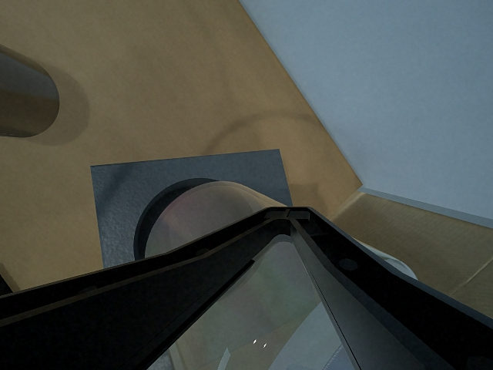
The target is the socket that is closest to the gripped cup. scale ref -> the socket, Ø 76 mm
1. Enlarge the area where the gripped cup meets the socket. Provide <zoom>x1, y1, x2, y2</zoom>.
<zoom>90, 70, 390, 370</zoom>
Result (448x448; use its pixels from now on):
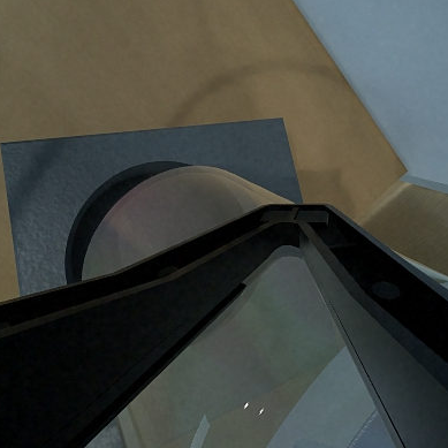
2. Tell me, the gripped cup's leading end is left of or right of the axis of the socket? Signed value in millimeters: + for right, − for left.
4.1
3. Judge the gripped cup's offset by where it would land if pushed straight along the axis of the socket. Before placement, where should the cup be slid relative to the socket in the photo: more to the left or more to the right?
It should be slid more to the left.
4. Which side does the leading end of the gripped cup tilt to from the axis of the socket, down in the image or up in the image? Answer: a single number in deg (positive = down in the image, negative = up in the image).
-22
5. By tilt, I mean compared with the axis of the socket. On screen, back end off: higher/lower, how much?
Lower, 22°
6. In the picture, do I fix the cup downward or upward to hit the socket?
Fix it upward in the picture.
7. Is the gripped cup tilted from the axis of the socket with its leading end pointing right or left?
left
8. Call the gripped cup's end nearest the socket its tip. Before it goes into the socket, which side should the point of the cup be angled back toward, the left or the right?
It should be angled back toward the right.
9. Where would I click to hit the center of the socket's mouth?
(169, 250)
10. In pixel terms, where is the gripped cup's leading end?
(190, 262)
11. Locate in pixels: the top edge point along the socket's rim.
(172, 161)
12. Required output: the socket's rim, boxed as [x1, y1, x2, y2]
[65, 161, 252, 352]
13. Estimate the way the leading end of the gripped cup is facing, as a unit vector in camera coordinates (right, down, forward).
[-0.51, -0.20, 0.84]
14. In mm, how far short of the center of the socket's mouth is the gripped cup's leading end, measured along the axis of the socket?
Unclear from nearly end-on: probably 8 to 22 mm. A look from the side would settle it.
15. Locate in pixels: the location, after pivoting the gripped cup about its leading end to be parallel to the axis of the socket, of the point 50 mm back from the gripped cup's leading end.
(250, 277)
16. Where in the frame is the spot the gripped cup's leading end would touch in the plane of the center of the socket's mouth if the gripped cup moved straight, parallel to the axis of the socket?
(178, 259)
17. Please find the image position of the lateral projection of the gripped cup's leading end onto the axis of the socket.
(179, 252)
